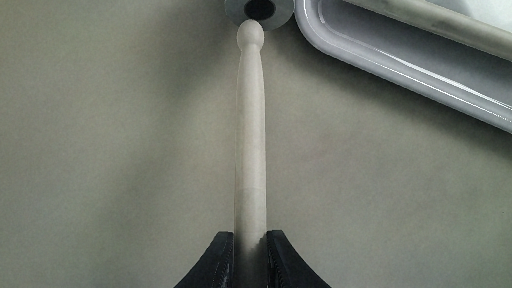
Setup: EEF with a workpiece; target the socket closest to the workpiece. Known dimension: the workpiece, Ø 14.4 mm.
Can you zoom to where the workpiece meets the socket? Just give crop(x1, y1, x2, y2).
crop(210, 0, 350, 140)
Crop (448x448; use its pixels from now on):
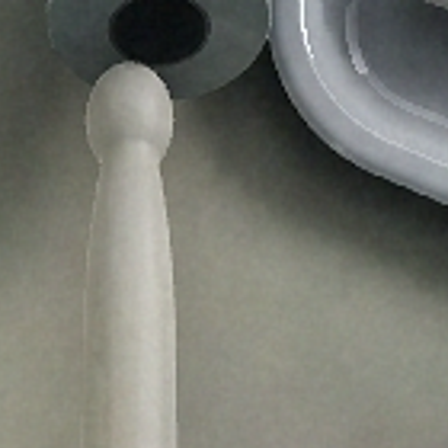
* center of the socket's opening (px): [159, 30]
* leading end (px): [129, 70]
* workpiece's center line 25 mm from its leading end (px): [129, 202]
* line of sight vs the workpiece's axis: 51°
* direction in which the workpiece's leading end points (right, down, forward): [0.00, -0.96, 0.27]
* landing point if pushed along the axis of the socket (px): [129, 55]
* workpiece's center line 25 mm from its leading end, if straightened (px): [130, 203]

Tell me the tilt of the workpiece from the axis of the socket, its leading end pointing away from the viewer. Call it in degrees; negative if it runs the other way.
+1

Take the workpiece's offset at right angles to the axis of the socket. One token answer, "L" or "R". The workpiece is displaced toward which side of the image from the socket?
L

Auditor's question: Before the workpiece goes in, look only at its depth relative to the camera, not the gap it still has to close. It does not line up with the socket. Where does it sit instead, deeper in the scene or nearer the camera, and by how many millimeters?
Deeper in the scene, 6 mm
